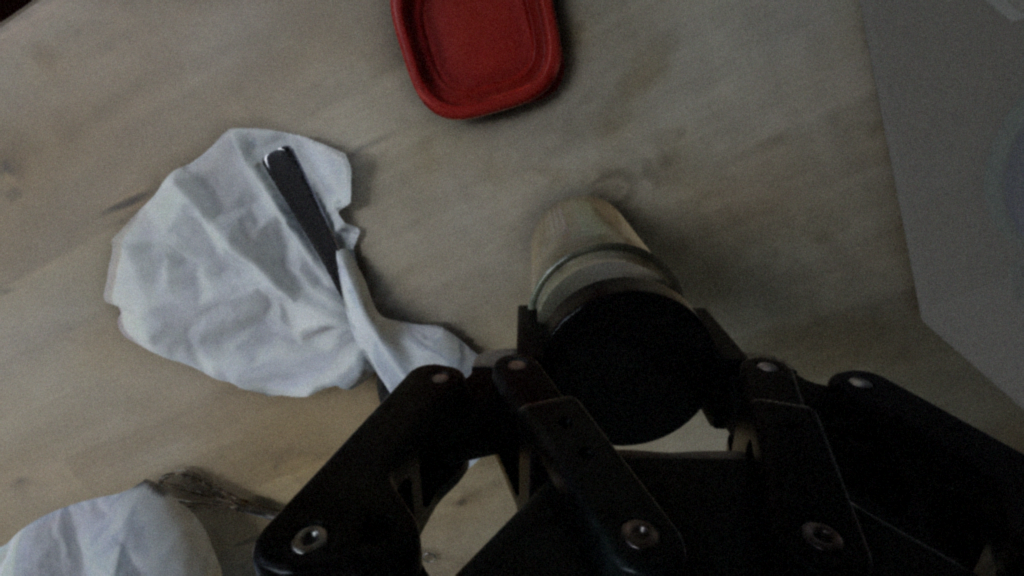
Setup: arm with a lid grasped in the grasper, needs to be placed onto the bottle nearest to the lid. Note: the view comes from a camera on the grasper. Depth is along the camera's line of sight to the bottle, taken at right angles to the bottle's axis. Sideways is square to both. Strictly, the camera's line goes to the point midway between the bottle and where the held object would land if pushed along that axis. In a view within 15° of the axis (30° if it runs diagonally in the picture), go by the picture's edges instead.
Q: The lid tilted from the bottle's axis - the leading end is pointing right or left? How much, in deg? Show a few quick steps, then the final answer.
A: Leading end at (619, 354)
10 mm back along its center line: (626, 371)
If it were straight, that would be at (625, 371)
The difference has a component of 0.2 px right
At about 3.6 px/mm, that's 0.2 / 3.6 = 0.1 mm
Its back end leans asin(0.1 / 10) = 1° that way, so its leading end points left
Answer: Left, 1°
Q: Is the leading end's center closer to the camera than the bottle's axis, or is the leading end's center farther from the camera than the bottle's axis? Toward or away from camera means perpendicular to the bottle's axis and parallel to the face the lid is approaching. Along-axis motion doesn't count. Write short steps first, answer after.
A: Leading end at (619, 354), bottle at (610, 332)
Gap along the axis ≈ 4.0 mm
Pushed straight on, it lands at (617, 348)
Its miss has a component of 18.0 px farther from the camera
Scale that way ≈ 2.92 px/mm
Offset = 18.0 / 2.92 = 6.2 mm
Answer: Farther
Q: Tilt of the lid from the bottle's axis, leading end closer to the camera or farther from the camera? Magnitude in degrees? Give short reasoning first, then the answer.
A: If it were straight, the lid would be seen about 30° from end-on
It's seen about 30° from end-on
Its back end leans 30 - 30 = 0°
Answer: 0°
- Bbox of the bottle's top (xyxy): [536, 261, 684, 395]
